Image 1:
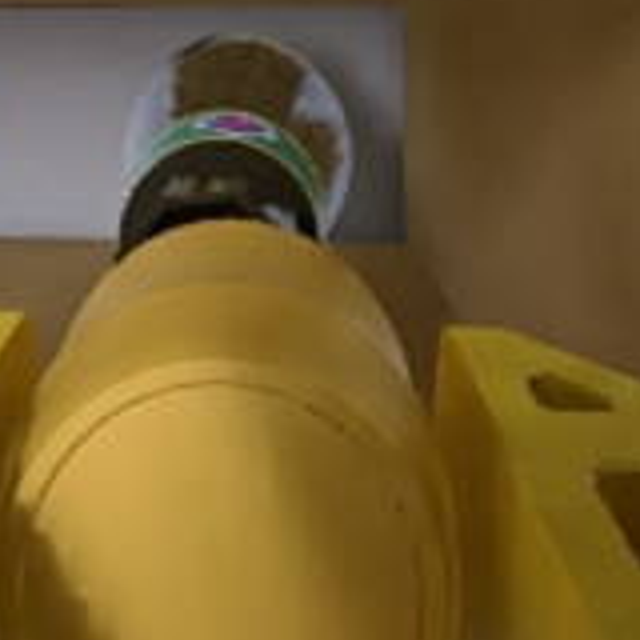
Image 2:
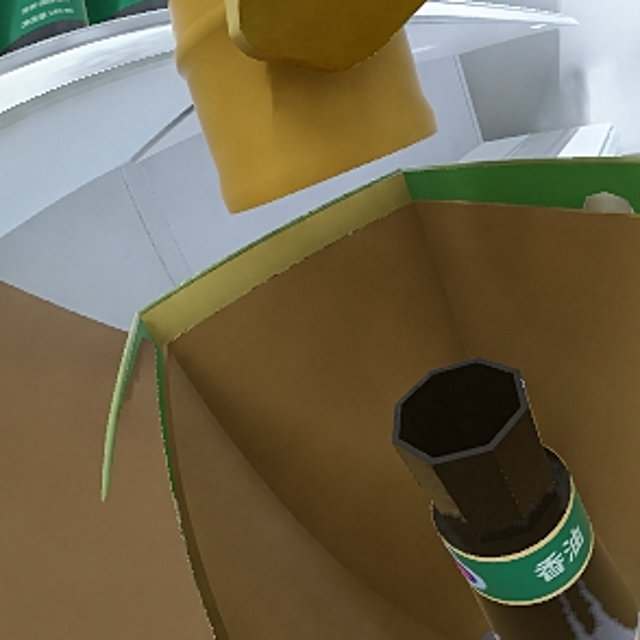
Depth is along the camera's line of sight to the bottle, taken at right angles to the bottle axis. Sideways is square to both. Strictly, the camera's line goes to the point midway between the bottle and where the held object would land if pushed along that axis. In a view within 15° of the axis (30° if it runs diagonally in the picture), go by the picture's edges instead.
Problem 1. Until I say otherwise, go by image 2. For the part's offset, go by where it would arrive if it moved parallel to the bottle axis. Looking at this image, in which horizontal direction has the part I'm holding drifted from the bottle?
To the left.
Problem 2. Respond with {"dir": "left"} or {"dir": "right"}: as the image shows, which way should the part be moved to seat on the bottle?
{"dir": "right"}
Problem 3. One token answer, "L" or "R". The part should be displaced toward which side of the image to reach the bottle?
R
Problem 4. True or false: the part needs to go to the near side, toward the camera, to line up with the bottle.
True
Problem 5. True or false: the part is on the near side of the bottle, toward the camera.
False
